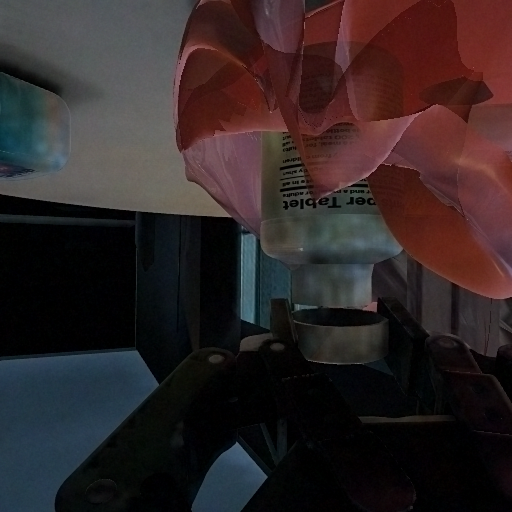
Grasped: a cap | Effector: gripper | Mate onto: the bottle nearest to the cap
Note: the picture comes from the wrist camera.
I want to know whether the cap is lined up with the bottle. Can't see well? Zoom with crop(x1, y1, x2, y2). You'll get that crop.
crop(230, 220, 420, 410)
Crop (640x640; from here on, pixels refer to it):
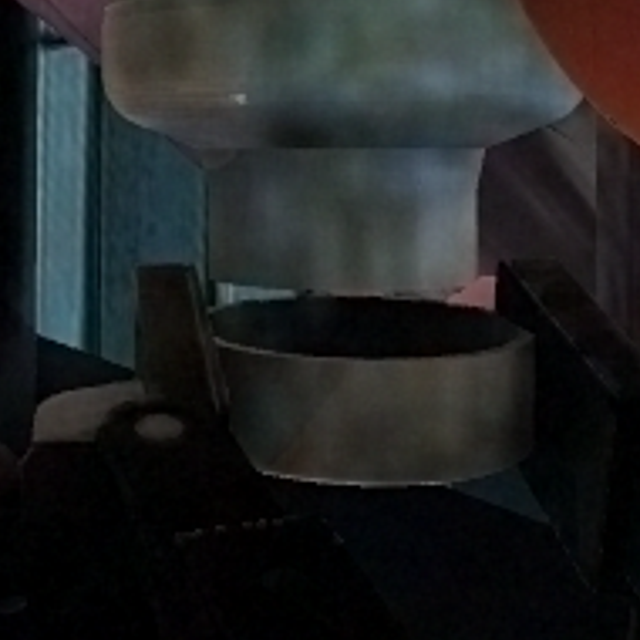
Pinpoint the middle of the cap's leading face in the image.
[356, 324]
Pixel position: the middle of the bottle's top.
[340, 278]
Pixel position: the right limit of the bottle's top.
[478, 280]
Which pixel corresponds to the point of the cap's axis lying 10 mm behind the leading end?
[356, 410]
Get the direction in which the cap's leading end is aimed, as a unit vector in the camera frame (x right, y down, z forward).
[-0.01, -1.00, -0.05]
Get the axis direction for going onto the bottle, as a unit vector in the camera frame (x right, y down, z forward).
[0.00, -1.00, 0.02]
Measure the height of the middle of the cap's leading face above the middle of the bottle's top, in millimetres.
5
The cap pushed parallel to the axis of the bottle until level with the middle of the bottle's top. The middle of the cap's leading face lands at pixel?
[355, 280]
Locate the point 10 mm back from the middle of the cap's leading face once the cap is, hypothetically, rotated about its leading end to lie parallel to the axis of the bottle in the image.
[356, 411]
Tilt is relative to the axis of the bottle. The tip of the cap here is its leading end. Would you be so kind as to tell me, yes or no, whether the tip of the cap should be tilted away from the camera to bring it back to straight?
Yes
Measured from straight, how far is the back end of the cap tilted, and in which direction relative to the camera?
4°, away from the camera
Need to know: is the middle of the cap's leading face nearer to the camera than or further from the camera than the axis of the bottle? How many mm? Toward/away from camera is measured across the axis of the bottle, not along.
Unclear from this view: probably between 10 mm nearer and 8 mm further. A closer look or another angle would help.
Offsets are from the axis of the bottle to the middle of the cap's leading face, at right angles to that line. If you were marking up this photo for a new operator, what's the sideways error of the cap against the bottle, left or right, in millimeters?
Right, 2 mm
